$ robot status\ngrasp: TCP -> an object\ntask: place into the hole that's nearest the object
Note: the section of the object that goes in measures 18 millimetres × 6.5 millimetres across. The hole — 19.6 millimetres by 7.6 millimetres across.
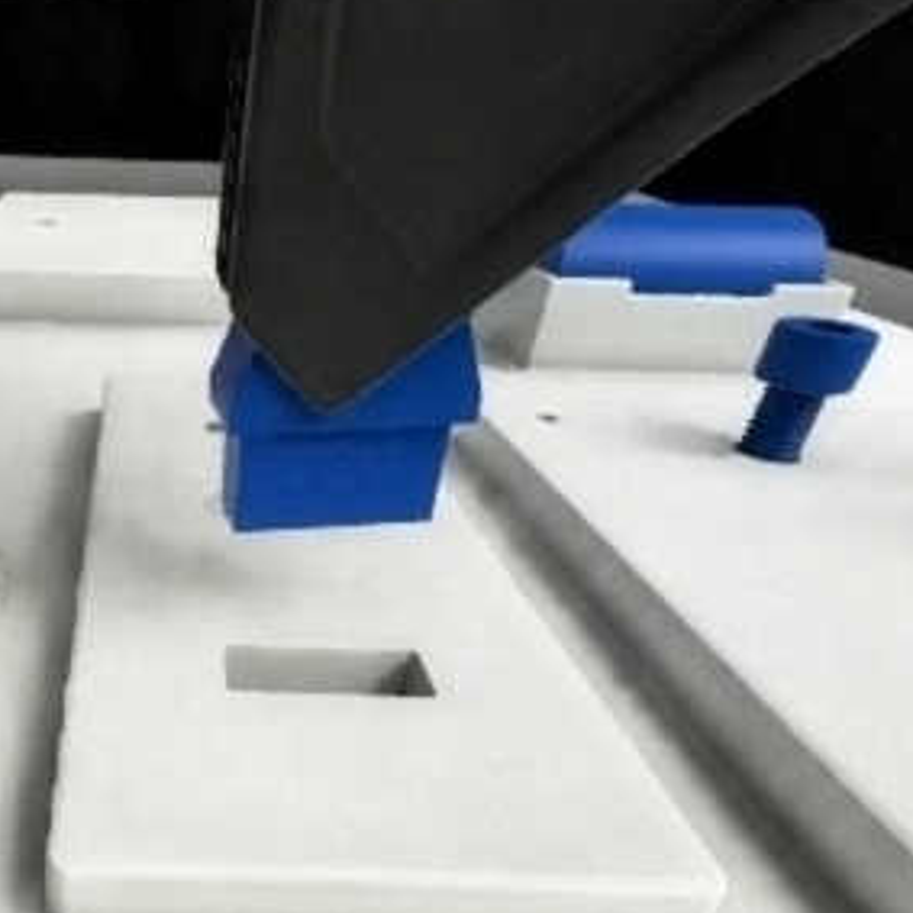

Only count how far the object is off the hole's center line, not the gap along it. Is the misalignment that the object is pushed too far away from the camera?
Yes

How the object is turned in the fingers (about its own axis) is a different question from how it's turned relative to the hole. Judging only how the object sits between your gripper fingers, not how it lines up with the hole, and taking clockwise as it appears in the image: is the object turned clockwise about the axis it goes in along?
No

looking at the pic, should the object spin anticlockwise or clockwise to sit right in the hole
clockwise

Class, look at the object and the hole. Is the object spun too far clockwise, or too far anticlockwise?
anticlockwise

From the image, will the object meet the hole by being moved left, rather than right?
No

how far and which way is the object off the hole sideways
2.8 mm left

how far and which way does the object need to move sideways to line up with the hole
2.8 mm right

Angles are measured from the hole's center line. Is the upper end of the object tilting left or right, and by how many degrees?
Left, 2 degrees
